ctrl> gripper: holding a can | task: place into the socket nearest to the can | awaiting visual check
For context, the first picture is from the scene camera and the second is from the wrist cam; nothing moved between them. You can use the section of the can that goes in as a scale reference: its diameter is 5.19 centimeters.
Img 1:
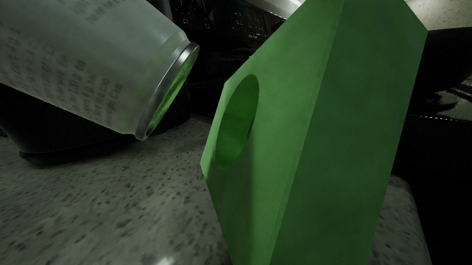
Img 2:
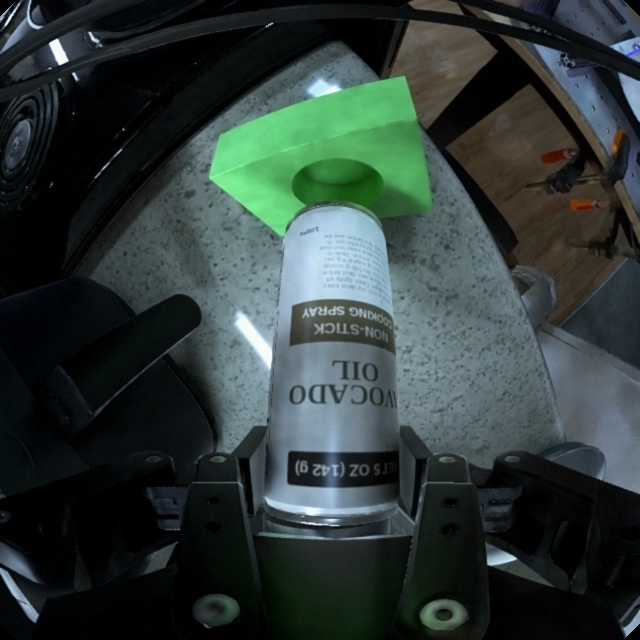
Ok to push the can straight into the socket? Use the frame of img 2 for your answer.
No. Tilt the can's tail end 13 degrees away from the camera, pivoting on its leading end. Shift the can 2 mm right and 3 mm away from the camera. Then guide it straight in.
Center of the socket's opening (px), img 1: (232, 121)
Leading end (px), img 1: (173, 94)
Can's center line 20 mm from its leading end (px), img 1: (128, 67)
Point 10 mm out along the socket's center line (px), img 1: (215, 115)
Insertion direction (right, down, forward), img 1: [0.90, 0.28, 0.34]
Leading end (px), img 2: (334, 235)
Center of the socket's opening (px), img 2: (338, 188)
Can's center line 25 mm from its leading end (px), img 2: (334, 275)
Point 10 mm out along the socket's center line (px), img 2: (338, 202)
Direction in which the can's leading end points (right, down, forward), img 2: [0.02, -0.91, 0.41]
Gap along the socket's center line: 32 mm
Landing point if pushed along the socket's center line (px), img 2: (334, 185)
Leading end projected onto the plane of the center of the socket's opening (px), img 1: (233, 116)
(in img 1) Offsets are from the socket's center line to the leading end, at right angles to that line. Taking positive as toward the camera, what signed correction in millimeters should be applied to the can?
+2 mm
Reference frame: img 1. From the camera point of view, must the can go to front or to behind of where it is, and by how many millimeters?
To front, 2 mm
